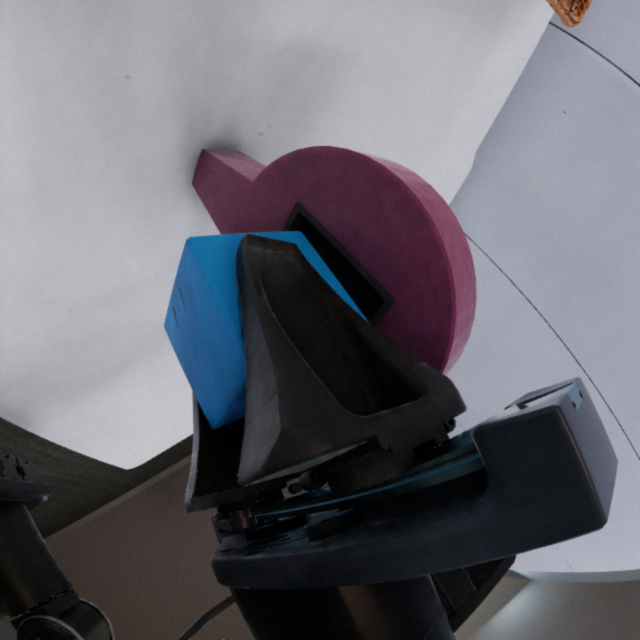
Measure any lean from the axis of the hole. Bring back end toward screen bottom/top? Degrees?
Toward screen bottom, 4.0°

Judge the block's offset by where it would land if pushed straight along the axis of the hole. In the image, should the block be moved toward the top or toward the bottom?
Top

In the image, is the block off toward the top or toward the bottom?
Bottom

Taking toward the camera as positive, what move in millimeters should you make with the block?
2 mm

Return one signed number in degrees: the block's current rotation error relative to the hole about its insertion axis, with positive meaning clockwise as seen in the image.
4.0
